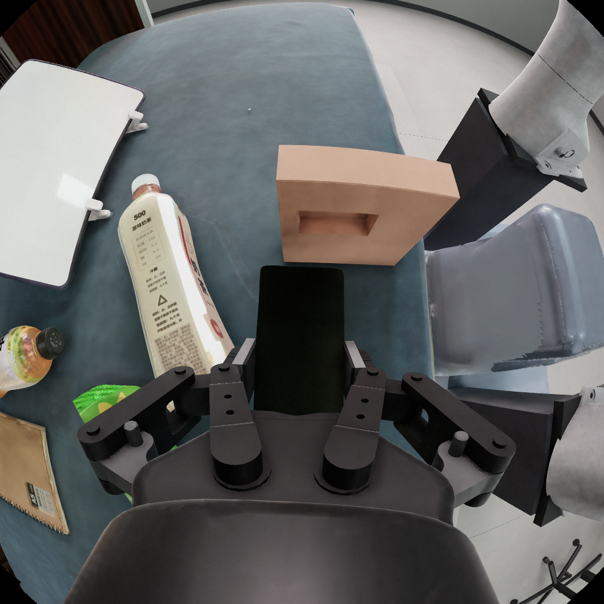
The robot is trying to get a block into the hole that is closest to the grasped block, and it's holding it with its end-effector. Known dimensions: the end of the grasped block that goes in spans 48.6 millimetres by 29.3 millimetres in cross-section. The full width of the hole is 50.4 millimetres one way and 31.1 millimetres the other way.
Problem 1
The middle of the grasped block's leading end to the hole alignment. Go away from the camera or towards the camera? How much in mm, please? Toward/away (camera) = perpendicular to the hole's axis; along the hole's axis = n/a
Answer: towards, 4.9 mm
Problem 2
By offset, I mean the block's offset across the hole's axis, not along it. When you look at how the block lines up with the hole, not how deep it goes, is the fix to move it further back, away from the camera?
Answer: No
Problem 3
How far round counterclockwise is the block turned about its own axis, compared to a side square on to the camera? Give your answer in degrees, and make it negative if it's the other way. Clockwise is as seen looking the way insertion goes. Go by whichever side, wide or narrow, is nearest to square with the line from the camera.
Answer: -4
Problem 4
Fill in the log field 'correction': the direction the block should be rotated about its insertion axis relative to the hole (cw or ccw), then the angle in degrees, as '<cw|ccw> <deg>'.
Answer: ccw 3
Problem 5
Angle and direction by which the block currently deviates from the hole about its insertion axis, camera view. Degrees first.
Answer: 3° clockwise
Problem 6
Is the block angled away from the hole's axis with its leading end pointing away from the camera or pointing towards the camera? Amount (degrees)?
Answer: away, 2°
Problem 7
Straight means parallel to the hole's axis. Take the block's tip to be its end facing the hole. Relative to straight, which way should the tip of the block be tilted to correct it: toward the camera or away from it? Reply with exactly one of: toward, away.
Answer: toward
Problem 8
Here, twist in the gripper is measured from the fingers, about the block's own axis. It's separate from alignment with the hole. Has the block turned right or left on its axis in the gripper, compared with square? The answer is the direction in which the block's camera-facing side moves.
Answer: right
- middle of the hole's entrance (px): (335, 223)
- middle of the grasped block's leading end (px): (301, 274)
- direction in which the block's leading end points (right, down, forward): [0.03, -0.97, 0.25]
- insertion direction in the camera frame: [0.02, -0.98, 0.21]
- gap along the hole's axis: 32.8 mm
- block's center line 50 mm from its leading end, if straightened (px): (299, 355)
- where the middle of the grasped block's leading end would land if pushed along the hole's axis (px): (301, 227)
